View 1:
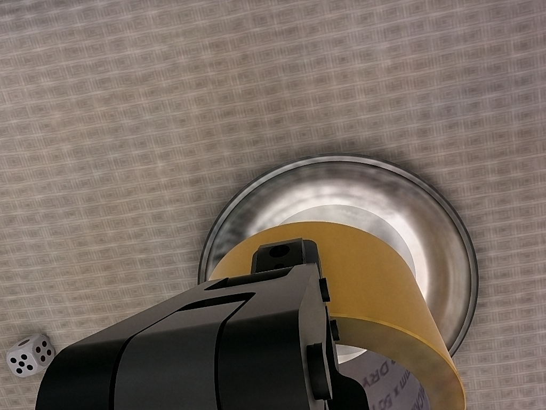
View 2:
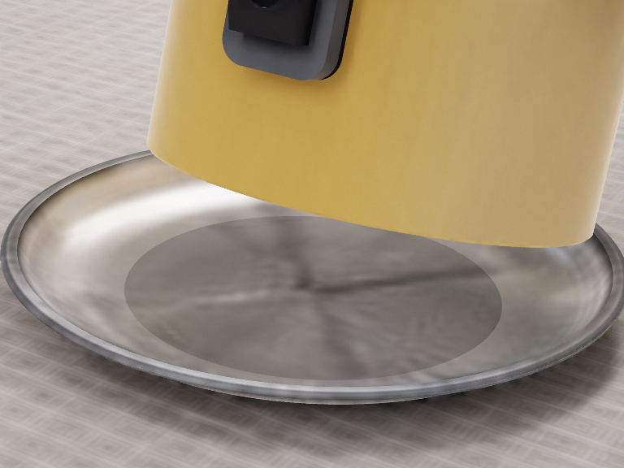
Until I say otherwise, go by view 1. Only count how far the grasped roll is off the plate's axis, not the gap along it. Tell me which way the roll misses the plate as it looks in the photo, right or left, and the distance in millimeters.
Left, 13 millimeters

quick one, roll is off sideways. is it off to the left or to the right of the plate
to the left

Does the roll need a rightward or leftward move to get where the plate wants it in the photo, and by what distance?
Rightward, 13 mm

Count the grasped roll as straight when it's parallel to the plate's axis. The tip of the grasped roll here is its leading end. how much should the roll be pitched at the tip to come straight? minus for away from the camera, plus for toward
-15°

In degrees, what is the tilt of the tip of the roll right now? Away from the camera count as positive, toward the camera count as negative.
-15°
